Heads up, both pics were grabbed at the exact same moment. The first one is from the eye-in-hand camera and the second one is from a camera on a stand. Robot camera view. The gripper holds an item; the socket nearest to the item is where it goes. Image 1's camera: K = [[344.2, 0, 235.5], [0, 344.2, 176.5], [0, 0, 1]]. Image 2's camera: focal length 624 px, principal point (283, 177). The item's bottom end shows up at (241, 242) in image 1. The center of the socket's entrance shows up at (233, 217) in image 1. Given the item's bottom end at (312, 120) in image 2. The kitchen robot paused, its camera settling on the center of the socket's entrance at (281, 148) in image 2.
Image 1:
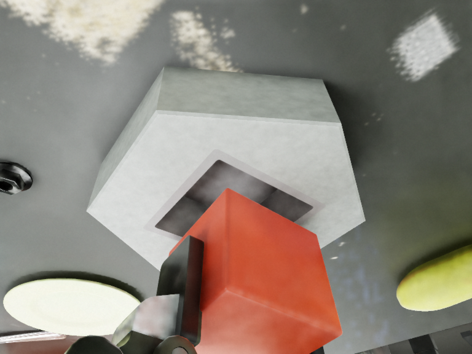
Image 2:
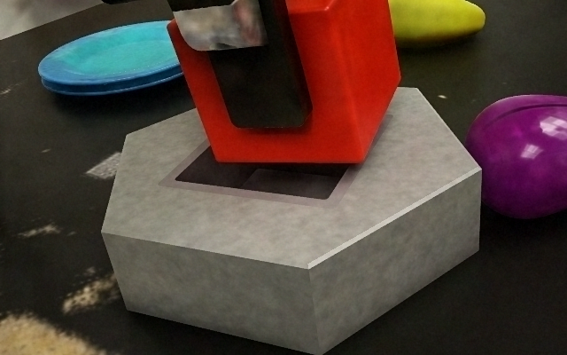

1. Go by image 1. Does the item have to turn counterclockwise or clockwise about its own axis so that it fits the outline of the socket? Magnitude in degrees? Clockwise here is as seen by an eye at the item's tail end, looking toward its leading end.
Clockwise, 1°
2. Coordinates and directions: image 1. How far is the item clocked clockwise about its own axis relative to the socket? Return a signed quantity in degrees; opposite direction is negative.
-1
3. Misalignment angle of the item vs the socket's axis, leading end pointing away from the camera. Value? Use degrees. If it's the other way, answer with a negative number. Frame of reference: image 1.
8
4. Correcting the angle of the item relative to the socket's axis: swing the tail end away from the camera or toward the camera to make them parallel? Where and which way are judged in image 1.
Away
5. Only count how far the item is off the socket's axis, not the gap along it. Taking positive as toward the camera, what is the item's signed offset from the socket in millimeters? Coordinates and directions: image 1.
-11.5 mm
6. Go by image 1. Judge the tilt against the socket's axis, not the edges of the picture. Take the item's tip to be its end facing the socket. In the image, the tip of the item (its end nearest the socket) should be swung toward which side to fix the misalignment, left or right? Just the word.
left
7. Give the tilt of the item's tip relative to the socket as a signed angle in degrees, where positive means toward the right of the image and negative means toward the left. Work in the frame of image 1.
+2°
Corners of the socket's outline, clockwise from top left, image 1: (218, 158), (314, 207), (243, 258), (153, 227)
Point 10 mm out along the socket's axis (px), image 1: (234, 237)
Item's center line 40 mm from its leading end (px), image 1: (244, 332)
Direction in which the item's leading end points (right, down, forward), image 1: [-0.01, -0.62, 0.79]
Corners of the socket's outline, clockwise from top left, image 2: (173, 180), (247, 109), (380, 119), (327, 200)
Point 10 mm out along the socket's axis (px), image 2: (277, 118)
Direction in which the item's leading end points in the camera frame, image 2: [0.25, 0.80, 0.54]
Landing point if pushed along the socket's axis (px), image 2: (314, 135)
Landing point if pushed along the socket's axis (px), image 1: (240, 232)
